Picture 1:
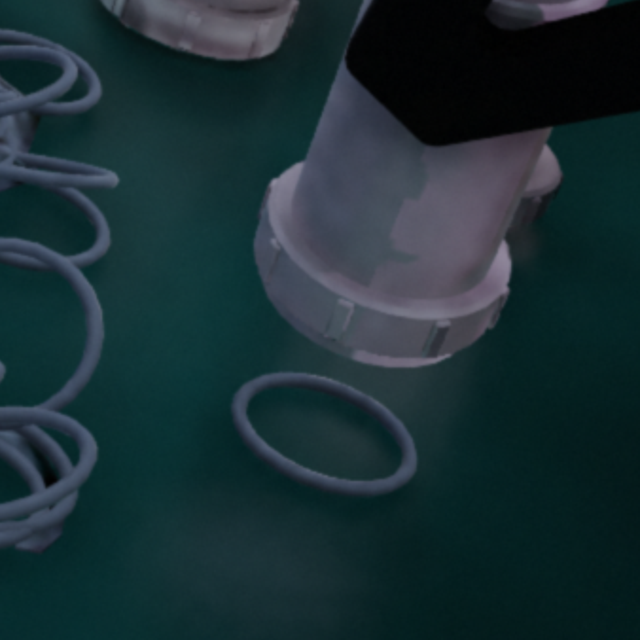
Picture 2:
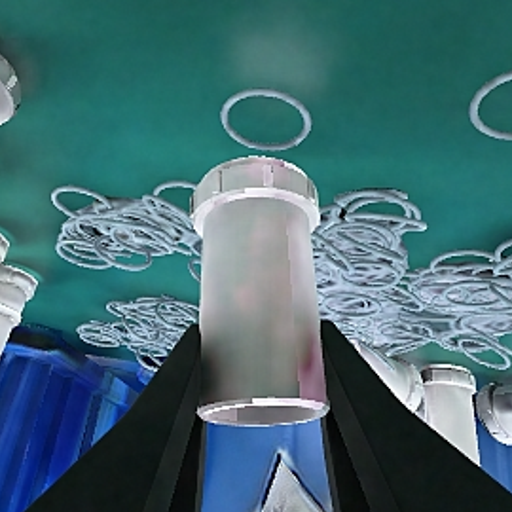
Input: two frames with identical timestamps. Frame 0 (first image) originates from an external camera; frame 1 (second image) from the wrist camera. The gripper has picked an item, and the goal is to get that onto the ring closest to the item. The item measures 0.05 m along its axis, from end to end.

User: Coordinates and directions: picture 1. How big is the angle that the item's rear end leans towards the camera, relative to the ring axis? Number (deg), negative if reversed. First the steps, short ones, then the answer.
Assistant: If it were straight, the item would be seen about 62° from end-on
It's seen about 53° from end-on
Its rear end leans 62 - 53 = 9° nearer to the camera, so its leading end points further from the camera
So: 9

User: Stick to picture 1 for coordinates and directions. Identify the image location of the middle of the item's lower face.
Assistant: x=365, y=295

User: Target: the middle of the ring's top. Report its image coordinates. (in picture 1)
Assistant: x=326, y=427

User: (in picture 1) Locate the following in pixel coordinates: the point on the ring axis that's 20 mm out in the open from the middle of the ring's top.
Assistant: x=380, y=295

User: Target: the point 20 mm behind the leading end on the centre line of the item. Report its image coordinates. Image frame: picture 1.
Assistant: x=417, y=166

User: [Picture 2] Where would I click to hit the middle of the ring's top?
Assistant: x=265, y=123

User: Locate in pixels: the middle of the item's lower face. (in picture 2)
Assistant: x=254, y=186

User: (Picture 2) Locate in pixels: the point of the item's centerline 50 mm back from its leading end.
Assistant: x=263, y=413

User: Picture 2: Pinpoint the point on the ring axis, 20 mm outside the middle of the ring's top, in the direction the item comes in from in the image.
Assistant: x=255, y=186

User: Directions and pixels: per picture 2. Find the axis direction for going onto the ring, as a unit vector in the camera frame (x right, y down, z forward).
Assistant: [0.14, -0.79, 0.60]

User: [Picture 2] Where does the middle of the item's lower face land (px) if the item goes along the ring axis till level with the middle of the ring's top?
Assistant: x=263, y=127

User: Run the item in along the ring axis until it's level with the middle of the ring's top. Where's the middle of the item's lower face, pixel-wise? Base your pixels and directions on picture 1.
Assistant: x=314, y=421

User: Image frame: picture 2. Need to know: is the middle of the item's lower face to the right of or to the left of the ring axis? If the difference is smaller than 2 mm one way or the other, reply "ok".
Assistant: ok

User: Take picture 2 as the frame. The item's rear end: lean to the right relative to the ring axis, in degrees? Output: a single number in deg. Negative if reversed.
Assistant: 9

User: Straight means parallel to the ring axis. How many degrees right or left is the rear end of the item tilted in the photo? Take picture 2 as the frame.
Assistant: 9° right.
